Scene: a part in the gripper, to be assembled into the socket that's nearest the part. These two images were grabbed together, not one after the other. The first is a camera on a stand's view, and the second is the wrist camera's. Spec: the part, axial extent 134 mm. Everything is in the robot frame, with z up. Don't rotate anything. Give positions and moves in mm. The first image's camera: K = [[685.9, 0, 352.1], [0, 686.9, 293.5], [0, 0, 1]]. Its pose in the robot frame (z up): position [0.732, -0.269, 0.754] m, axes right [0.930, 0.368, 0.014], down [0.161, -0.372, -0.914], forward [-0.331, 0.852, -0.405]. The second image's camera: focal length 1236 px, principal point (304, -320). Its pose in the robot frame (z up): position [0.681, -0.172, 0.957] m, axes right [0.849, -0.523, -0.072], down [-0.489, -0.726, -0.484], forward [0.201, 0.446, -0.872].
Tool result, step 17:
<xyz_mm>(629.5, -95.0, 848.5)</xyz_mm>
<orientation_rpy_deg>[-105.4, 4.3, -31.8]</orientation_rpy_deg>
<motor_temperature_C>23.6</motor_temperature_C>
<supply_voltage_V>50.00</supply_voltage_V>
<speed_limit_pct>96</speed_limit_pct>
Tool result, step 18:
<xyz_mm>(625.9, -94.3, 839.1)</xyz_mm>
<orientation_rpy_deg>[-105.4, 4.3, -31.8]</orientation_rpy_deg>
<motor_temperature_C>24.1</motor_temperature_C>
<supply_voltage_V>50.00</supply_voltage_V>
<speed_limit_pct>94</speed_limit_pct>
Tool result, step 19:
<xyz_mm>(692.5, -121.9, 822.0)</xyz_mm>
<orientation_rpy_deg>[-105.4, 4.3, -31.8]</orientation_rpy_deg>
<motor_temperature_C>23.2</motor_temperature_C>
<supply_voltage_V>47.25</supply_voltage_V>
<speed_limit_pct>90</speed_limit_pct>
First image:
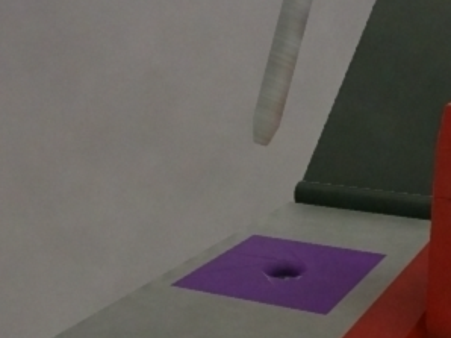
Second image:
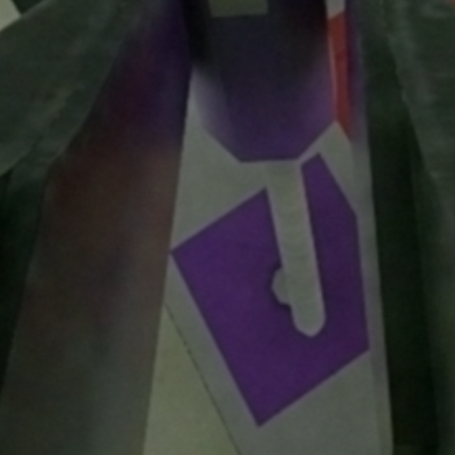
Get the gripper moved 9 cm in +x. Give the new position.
(782.5, -121.9, 822.0)
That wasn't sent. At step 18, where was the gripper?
(625.9, -94.3, 839.1)
